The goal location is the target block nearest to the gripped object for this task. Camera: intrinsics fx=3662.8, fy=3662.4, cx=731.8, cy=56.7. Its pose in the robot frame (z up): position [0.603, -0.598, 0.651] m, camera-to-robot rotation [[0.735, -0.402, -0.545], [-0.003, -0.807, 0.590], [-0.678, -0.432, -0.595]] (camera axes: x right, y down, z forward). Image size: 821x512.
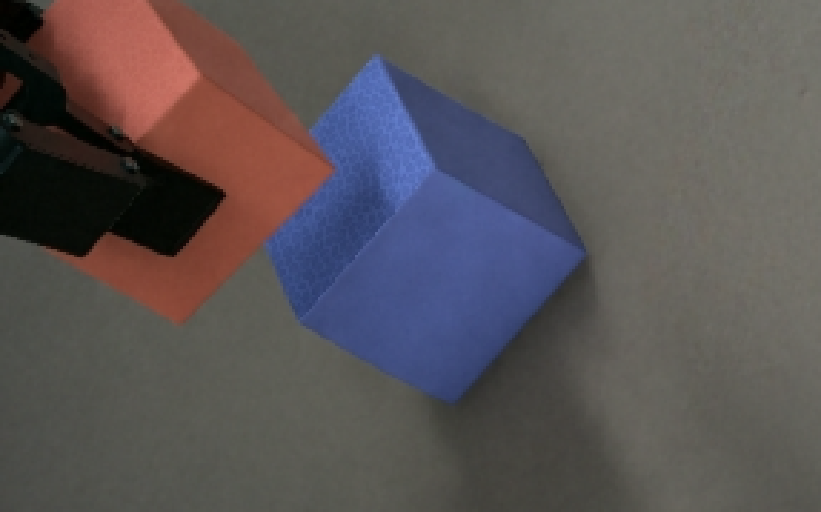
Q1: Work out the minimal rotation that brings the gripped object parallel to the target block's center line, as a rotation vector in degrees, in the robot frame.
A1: [-6, -13, 0]
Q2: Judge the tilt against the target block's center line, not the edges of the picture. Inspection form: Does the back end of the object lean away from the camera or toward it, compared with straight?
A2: The back end leans 14° toward the camera.
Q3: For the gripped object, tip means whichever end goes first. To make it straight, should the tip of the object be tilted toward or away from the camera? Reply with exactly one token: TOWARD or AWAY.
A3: TOWARD
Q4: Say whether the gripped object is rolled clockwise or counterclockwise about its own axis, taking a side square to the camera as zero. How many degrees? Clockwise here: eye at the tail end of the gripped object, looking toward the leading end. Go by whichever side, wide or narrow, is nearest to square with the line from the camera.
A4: 14° clockwise
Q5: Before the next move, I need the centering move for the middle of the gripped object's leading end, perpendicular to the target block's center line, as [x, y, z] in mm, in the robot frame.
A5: [0.6, 21.5, 0.0]
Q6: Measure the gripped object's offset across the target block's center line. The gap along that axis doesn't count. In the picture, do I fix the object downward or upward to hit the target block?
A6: Fix it upward in the picture.
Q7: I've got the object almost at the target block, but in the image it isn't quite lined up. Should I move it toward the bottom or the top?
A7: top
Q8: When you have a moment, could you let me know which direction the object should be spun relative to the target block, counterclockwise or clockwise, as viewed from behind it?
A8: Clockwise
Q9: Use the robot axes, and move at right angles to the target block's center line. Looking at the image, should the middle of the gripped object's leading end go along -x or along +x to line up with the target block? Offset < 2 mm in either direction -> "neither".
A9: neither
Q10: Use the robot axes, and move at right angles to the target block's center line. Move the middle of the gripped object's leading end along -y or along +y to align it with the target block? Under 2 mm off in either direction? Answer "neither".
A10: +y
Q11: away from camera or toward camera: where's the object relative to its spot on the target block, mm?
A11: toward camera, 13.6 mm
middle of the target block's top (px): (336, 185)
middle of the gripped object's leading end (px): (210, 185)
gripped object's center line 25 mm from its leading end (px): (153, 147)
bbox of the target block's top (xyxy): [243, 50, 434, 324]
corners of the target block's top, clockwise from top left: (375, 50), (434, 166), (296, 324), (243, 202)
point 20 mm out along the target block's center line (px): (283, 155)
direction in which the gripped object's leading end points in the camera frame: [0.49, 0.43, 0.76]
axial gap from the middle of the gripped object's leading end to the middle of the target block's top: 43.7 mm
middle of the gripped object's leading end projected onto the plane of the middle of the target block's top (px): (330, 249)
